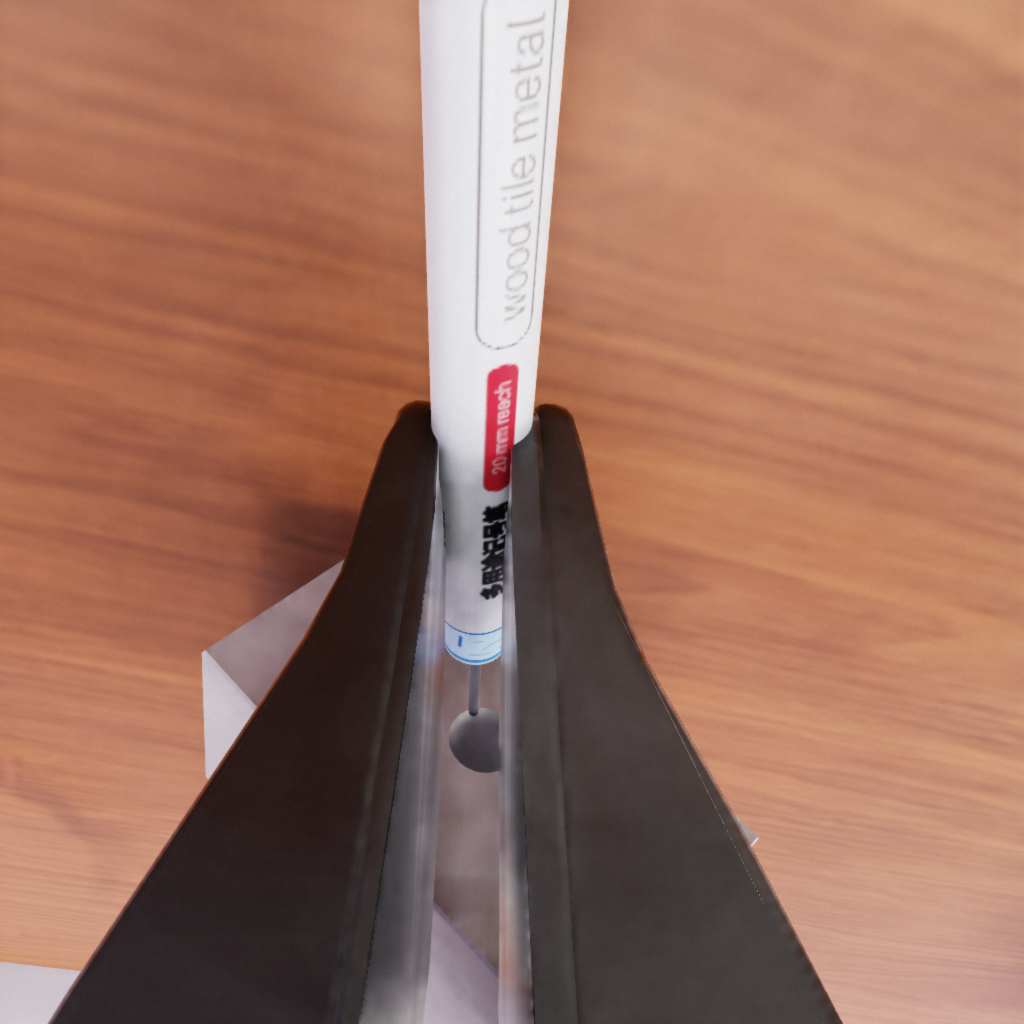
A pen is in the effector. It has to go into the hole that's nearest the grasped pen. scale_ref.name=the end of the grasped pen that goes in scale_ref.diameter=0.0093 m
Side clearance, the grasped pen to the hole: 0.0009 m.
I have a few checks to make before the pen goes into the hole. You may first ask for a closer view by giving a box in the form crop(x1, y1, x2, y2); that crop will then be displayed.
crop(330, 580, 570, 820)
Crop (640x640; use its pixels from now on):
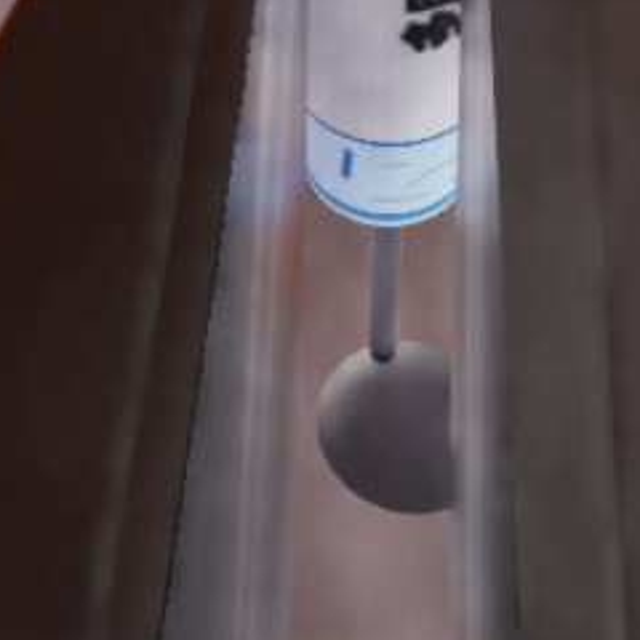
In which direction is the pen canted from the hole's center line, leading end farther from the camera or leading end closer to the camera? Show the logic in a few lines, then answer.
Leading end at (382, 357)
30 mm back along its center line: (390, 84)
If it were straight, that would be at (487, 83)
The difference has a component of 32.4 px closer to the camera
At about 16.32 px/mm, that's 32.4 / 16.32 = 2.0 mm
Its tail end leans asin(2.0 / 30) = 4° that way, so its leading end points farther from the camera
So: Farther
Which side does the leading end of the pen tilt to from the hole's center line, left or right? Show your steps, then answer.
Leading end at (382, 357)
30 mm back along its center line: (390, 84)
If it were straight, that would be at (487, 83)
The difference has a component of 88.8 px left
At about 19.71 px/mm, that's 88.8 / 19.71 = 4.5 mm
Its tail end leans asin(4.5 / 30) = 9° that way, so its leading end points right
So: Right
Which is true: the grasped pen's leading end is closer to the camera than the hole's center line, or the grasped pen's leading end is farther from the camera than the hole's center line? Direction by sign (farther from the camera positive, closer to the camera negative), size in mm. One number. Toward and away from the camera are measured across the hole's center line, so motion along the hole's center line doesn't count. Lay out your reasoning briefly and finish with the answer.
Leading end at (382, 357), hole at (409, 425)
Gap along the axis ≈ 2.7 mm
Pushed straight in, it lands at (374, 378)
Its miss has a component of 30.9 px farther from the camera
Scale that way ≈ 15.11 px/mm
Offset = 30.9 / 15.11 = 2.0 mm
So: 2.0
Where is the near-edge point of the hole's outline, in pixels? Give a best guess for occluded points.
(377, 506)
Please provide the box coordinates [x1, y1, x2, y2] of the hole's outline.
[316, 340, 501, 514]
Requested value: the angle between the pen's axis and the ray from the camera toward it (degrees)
27°
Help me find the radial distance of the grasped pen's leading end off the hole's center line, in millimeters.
3.6 mm
